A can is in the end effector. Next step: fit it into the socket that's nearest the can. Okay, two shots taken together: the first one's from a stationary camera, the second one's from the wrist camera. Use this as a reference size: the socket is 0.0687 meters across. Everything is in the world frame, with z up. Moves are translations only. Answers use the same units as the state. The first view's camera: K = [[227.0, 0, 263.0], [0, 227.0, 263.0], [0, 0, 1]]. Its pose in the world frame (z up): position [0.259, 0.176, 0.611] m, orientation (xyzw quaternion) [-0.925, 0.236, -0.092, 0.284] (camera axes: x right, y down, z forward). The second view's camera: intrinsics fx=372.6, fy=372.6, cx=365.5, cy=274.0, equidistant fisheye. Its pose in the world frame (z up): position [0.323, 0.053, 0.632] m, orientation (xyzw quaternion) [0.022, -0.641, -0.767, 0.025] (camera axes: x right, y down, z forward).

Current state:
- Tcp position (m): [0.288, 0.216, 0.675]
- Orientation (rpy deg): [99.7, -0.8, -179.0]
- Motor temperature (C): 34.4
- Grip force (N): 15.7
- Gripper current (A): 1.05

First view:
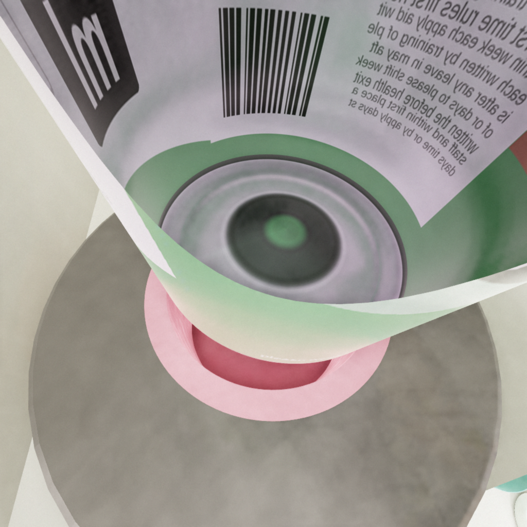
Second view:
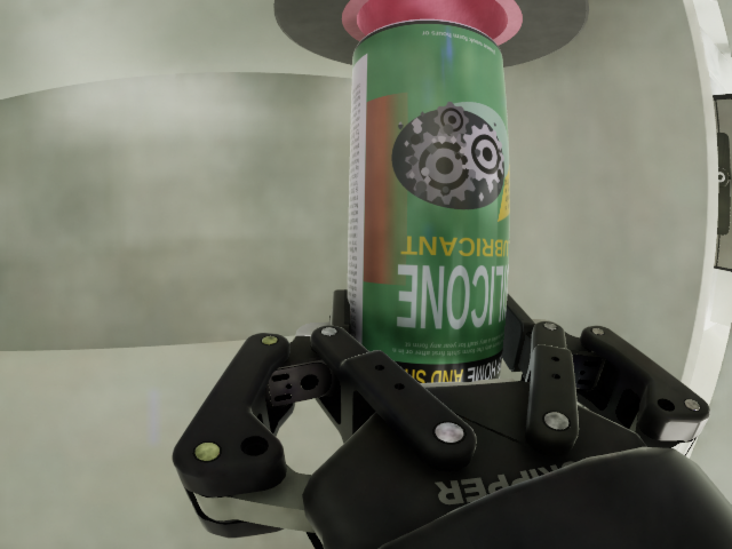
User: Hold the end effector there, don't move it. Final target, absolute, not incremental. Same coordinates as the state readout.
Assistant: [0.288, 0.216, 0.675]

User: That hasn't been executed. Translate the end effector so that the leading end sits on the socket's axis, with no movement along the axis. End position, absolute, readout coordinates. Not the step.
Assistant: [0.285, 0.216, 0.675]
